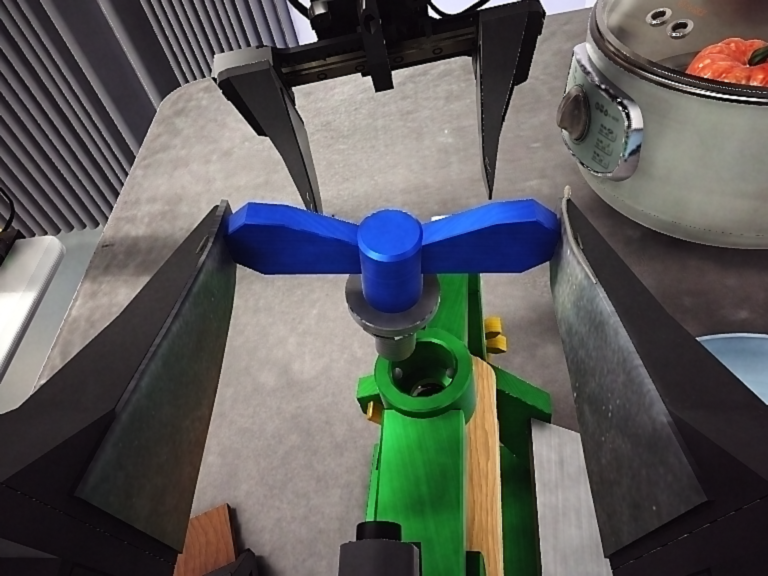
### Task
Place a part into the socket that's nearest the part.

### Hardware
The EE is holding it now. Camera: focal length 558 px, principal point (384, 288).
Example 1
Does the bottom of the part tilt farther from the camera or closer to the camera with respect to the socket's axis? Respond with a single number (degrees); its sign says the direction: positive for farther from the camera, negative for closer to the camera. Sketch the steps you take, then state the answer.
Bottom at (395, 345)
50 mm back along its center line: (390, 238)
If it were straight, that would be at (359, 220)
The difference has a component of 21.9 px closer to the camera
At about 2.95 px/mm, that's 21.9 / 2.95 = 7.4 mm
Its tail end leans asin(7.4 / 50) = 9° that way, so its bottom points farther from the camera
Answer: 9
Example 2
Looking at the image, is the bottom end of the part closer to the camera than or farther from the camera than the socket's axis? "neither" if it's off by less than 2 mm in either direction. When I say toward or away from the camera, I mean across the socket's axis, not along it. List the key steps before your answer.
Bottom at (395, 345), socket at (422, 366)
Gap along the axis ≈ 8.2 mm
Pushed straight in, it lands at (399, 360)
Its miss has a component of 11.1 px farther from the camera
Scale that way ≈ 2.74 px/mm
Offset = 11.1 / 2.74 = 4.1 mm
Answer: farther
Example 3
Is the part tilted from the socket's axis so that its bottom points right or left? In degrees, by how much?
left, 7 deg
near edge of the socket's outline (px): (430, 394)
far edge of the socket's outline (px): (415, 340)
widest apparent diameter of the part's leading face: 40 px
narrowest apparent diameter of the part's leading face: 36 px
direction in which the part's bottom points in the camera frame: [0.04, 0.56, 0.83]
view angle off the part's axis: 28 deg
